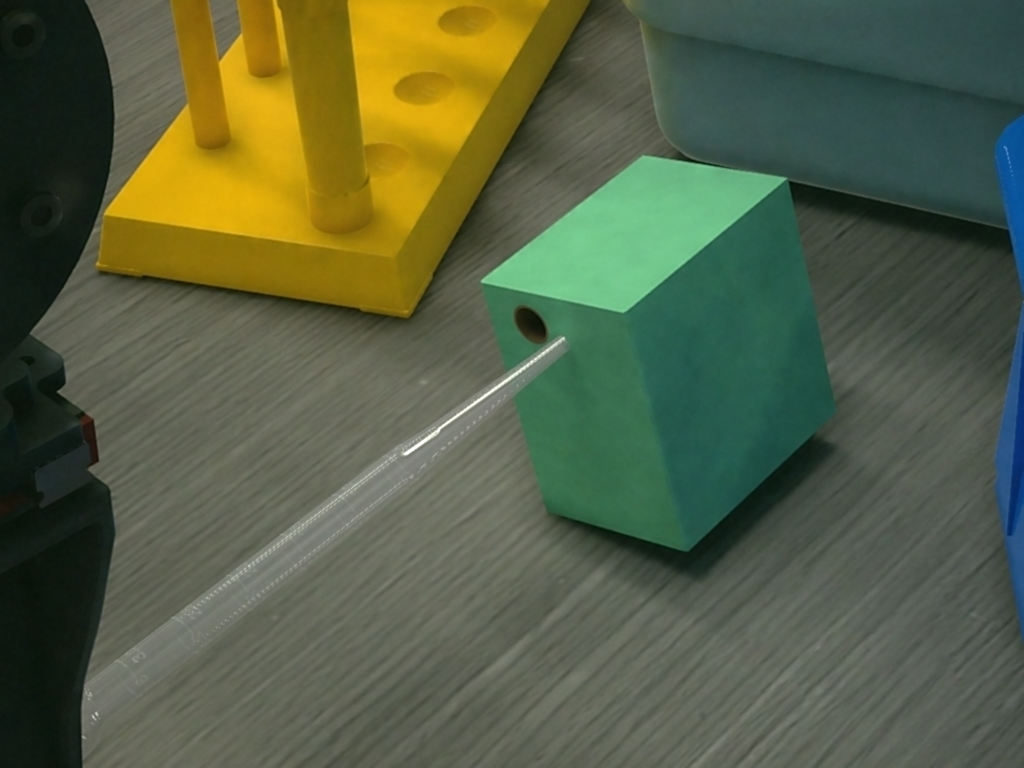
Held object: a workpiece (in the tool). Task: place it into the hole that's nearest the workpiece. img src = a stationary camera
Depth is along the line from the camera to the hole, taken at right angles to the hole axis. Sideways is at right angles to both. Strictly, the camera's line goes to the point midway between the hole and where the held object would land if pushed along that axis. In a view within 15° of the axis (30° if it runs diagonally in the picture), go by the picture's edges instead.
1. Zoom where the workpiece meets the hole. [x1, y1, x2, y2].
[450, 210, 680, 440]
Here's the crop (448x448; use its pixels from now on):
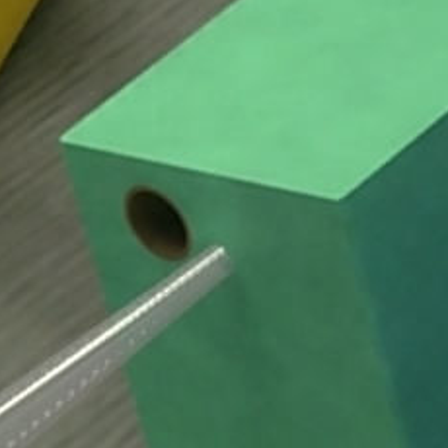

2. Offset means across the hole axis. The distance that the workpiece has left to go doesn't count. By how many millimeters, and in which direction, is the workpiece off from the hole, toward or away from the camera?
5.9 mm toward the camera

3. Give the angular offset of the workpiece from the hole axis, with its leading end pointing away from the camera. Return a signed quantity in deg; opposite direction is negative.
-7

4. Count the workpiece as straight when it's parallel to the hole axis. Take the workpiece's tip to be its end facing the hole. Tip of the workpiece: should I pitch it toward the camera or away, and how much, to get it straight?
Away, 7°

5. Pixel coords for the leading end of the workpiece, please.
x=222, y=258

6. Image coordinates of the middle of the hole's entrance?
x=157, y=223

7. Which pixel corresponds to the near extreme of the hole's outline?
x=175, y=209

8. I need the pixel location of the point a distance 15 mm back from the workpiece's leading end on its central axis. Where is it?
x=113, y=342

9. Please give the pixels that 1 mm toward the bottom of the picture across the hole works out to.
10.3

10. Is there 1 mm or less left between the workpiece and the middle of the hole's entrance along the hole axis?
yes

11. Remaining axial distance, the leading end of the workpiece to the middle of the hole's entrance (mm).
0.9 mm
